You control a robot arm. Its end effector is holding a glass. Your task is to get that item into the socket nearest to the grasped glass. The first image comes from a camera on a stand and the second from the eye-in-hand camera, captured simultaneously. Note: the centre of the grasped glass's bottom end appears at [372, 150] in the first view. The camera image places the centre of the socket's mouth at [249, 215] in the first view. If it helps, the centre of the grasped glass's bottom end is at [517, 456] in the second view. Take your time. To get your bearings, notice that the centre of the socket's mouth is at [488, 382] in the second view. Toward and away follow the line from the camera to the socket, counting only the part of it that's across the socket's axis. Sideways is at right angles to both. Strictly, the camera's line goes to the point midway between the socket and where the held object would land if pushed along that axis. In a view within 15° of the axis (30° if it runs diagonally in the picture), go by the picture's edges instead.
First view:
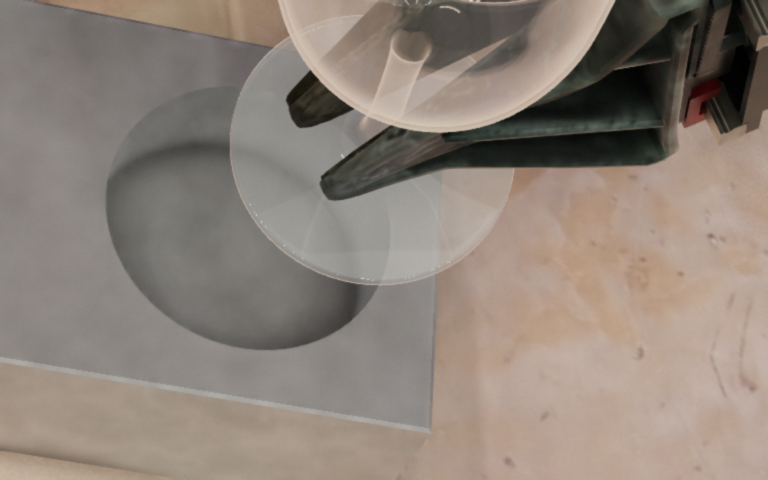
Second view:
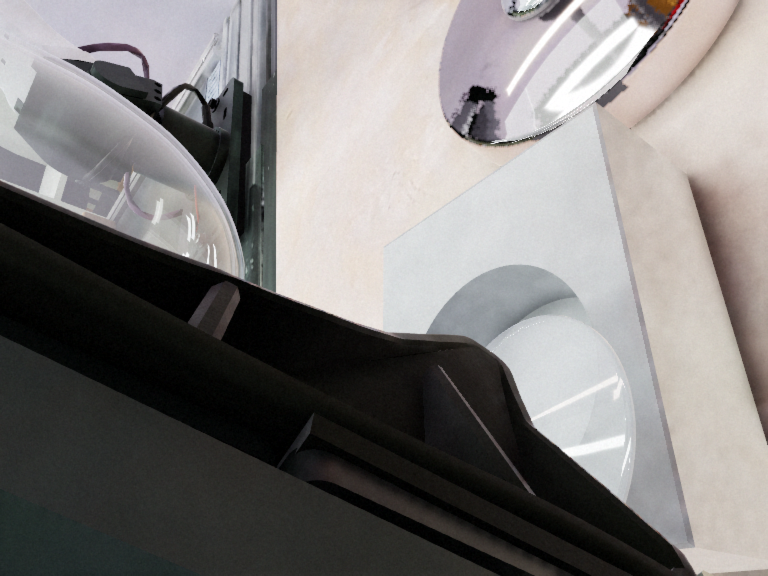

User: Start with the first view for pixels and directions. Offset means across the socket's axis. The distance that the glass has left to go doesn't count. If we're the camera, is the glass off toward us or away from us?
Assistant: away from us
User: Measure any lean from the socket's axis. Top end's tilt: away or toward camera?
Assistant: toward
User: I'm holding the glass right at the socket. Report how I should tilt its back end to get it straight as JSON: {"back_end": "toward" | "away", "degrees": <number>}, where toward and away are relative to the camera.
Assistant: {"back_end": "away", "degrees": 11}
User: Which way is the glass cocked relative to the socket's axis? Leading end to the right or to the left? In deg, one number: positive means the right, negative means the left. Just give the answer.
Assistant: +4
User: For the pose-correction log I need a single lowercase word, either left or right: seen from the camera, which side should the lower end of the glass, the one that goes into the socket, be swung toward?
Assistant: left
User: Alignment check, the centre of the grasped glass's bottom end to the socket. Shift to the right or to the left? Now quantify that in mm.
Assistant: Left, 17 mm
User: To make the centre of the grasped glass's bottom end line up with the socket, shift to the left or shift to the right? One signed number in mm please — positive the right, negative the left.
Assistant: -17
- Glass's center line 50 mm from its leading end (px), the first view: [402, 70]
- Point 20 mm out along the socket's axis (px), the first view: [271, 177]
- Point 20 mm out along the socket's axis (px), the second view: [435, 364]
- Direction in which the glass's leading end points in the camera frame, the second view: [0.85, 0.38, 0.36]
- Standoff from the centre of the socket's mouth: 12 mm
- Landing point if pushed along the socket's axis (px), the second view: [549, 464]
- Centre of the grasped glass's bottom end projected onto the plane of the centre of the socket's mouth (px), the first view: [358, 172]
